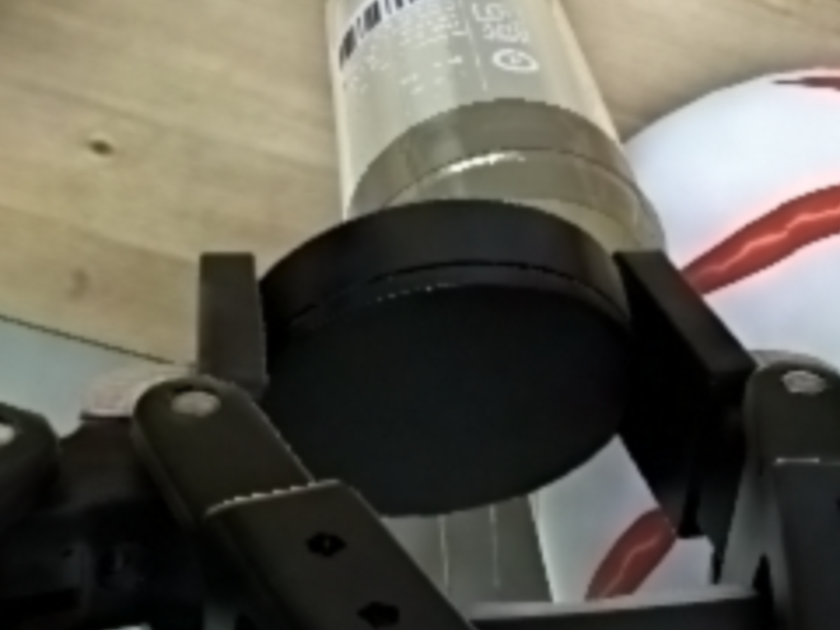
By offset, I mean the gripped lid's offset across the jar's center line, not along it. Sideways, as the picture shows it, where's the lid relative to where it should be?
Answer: Too far left
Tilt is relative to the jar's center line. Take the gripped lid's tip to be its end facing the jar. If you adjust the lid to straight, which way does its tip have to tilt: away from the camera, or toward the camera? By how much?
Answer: Away from the camera, 10 degrees
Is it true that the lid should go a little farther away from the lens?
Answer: Yes
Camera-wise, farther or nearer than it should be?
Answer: Nearer
